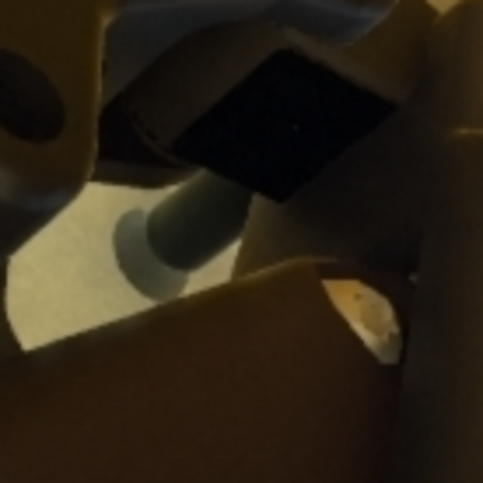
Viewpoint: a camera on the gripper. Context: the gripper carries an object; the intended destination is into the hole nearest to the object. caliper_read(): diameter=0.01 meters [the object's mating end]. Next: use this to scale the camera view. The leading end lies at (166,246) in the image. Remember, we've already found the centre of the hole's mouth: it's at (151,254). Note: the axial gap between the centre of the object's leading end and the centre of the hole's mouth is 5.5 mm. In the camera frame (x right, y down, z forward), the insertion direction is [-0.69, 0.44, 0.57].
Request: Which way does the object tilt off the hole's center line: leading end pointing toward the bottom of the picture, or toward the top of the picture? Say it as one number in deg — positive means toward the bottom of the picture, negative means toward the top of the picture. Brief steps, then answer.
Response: Leading end at (166,246)
10 mm back along its center line: (215,207)
If it were straight, that would be at (218,217)
The difference has a component of 9.9 px toward the top of the picture
At about 8.04 px/mm, that's 9.9 / 8.04 = 1.2 mm
Its rear end leans asin(1.2 / 10) = 7° that way, so its leading end points toward the bottom of the picture
Answer: 7

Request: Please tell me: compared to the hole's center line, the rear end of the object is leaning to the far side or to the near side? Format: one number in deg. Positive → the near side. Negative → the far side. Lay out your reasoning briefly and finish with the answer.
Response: Leading end at (166,246)
10 mm back along its center line: (215,207)
If it were straight, that would be at (218,217)
The difference has a component of 2.9 px to the far side
At about 5.22 px/mm, that's 2.9 / 5.22 = 0.6 mm
Its rear end leans asin(0.6 / 10) = 3° that way, so its leading end points to the near side
Answer: -3

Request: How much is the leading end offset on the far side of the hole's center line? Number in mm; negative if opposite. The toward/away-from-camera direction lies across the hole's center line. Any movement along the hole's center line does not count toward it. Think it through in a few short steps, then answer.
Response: Leading end at (166,246), hole at (151,254)
Gap along the axis ≈ 5.5 mm
Pushed straight in, it lands at (138,262)
Its miss has a component of 15.4 px to the near side
Scale that way ≈ 5.31 px/mm
Offset = 15.4 / 5.31 = 2.9 mm
Answer: -2.9

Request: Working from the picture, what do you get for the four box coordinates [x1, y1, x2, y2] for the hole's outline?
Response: [112, 208, 189, 301]

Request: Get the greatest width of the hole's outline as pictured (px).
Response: 99 px

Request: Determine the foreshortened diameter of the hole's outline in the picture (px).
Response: 68 px

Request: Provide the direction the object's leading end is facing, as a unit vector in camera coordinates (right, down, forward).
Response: [-0.65, 0.55, 0.51]
